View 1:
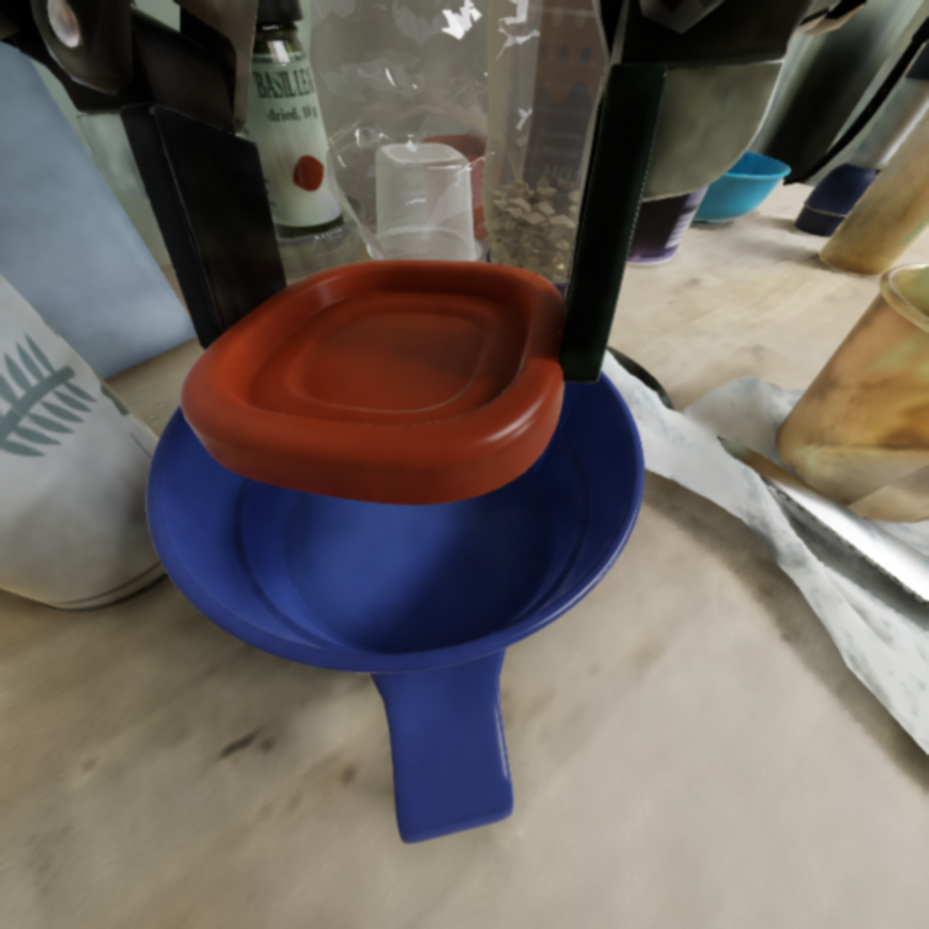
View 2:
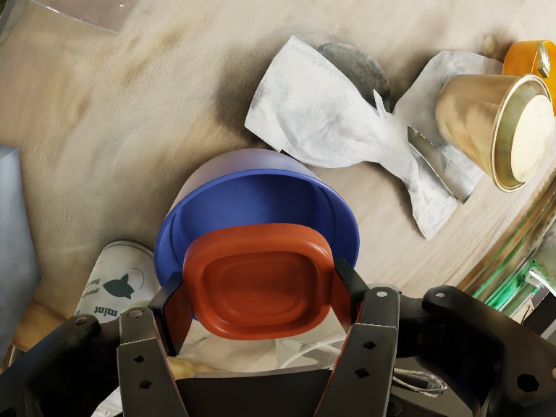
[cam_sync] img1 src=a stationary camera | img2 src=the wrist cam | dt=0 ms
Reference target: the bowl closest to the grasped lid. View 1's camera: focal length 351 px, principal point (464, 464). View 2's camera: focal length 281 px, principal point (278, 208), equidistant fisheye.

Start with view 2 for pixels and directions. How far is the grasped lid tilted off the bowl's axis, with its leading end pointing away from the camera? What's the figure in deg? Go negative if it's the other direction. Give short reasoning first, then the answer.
Leading end at (260, 285)
10 mm back along its center line: (261, 301)
If it were straight, that would be at (263, 301)
The difference has a component of 0.3 px nearer to the camera
At about 1.48 px/mm, that's 0.3 / 1.48 = 0.2 mm
Its back end leans asin(0.2 / 10) = 1° that way, so its leading end points further from the camera
So: 1
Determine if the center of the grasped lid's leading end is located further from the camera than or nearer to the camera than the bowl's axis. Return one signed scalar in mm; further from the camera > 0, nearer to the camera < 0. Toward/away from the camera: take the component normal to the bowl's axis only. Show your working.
View 2: leading end at (260, 285), bowl at (260, 269)
View 1: leading end at (398, 366), bowl at (410, 410)
Let g be the gap along the axis, d the offset away from view 2's camera, and s the offset to the right in view 2
s ≈ -1.8 mm
In view 2 it looks 7.0 mm out along the axis: 0.68 g + 0.74 d + 0.01 s = 7.0
In view 1 it looks 9.2 mm out along the axis: 0.74 g - 0.63 d - 0.23 s = 9.2
Solving: g = 11.2 mm, d = -0.8 mm
So: -0.8
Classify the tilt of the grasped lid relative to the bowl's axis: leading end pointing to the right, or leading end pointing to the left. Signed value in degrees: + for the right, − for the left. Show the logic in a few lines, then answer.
Leading end at (260, 285)
10 mm back along its center line: (261, 301)
If it were straight, that would be at (263, 301)
The difference has a component of 2.4 px to the left
At about 2.29 px/mm, that's 2.4 / 2.29 = 1.0 mm
Its back end leans asin(1.0 / 10) = 6° that way, so its leading end points to the right
So: 6
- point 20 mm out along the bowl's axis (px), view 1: (401, 331)
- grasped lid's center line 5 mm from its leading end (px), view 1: (393, 344)
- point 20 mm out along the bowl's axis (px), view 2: (267, 299)
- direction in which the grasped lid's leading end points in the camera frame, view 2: [-0.08, -0.49, 0.87]
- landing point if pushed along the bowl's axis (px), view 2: (257, 269)
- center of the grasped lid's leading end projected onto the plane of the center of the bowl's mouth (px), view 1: (404, 406)
